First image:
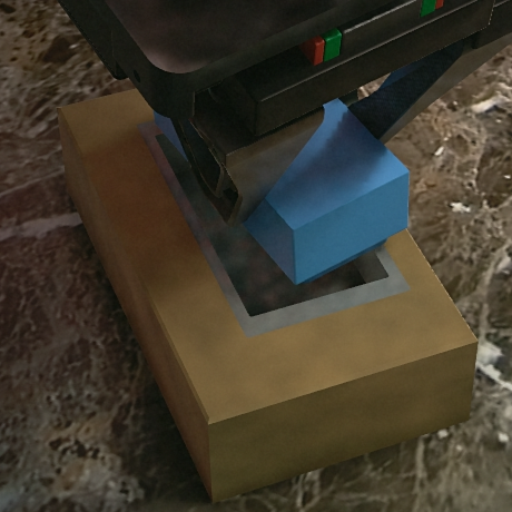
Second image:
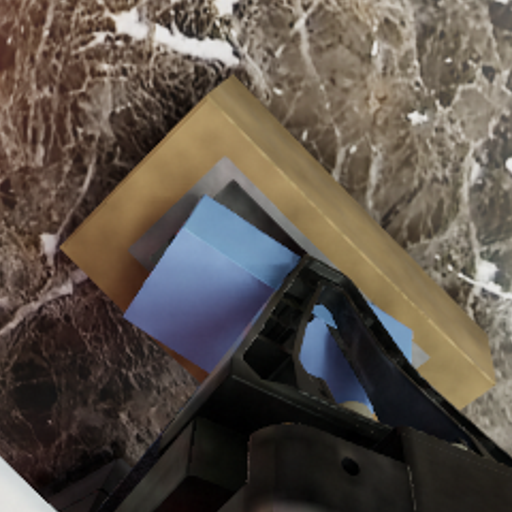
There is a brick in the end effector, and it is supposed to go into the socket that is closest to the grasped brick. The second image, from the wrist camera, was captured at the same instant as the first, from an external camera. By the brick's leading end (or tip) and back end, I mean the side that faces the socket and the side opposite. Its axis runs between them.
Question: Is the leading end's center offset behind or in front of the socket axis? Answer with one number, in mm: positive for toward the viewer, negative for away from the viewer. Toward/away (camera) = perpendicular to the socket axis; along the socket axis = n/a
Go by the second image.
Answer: 4
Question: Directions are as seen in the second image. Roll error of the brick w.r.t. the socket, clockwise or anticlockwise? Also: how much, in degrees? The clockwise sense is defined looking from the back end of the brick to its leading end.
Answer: Anticlockwise, 11 degrees
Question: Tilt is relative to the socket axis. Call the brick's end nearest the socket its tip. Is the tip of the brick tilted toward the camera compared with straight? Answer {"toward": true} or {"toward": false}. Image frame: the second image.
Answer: {"toward": true}
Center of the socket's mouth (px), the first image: (267, 203)
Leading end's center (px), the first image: (279, 188)
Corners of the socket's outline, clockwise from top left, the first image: (154, 135), (283, 103), (389, 276), (250, 317)
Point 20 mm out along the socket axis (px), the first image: (267, 140)
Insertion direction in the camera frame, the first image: [-0.05, 0.68, 0.73]
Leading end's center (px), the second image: (280, 296)
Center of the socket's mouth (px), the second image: (278, 306)
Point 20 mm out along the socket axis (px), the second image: (264, 345)
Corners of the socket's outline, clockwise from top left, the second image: (148, 258), (233, 178), (408, 351), (318, 416)
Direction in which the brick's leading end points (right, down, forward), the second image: [0.08, -0.33, 0.94]
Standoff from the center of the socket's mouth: 2 mm
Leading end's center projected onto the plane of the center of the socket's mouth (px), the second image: (281, 293)
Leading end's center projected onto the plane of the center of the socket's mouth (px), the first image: (279, 193)
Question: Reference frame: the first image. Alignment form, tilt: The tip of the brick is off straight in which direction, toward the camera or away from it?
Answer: The tip is off straight by 4° away from the camera.
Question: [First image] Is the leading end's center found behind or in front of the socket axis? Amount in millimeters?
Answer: Behind, 3 mm
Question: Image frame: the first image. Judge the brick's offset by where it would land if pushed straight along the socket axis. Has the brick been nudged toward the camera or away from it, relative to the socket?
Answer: Away from it
